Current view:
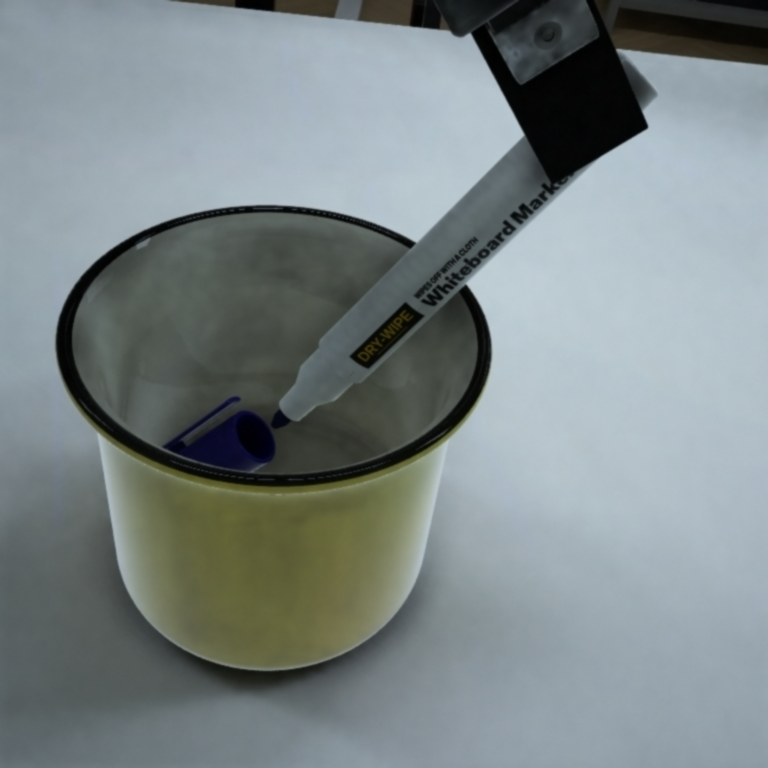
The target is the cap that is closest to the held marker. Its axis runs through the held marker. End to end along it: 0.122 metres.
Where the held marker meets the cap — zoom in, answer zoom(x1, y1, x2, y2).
zoom(190, 340, 350, 500)
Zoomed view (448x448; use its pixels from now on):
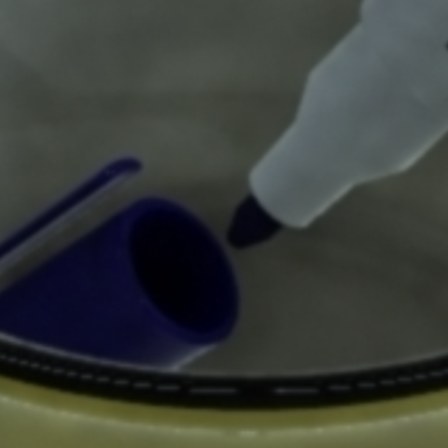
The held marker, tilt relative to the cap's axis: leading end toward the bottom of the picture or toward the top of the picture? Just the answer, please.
down
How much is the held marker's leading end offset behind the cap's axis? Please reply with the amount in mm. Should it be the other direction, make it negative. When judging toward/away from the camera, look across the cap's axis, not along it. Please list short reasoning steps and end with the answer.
Leading end at [231, 244], cap at [181, 269]
Gap along the axis ≈ 4.6 mm
Pushed straight in, it lands at [197, 265]
Its miss has a component of 16.4 px away from the viewer
Scale that way ≈ 6.29 px/mm
Offset = 16.4 / 6.29 = 2.6 mm
=> 2.6
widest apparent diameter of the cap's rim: 138 px
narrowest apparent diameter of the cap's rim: 84 px
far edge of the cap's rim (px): [216, 248]
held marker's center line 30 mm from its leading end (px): [435, 45]
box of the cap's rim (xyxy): [129, 208, 231, 332]
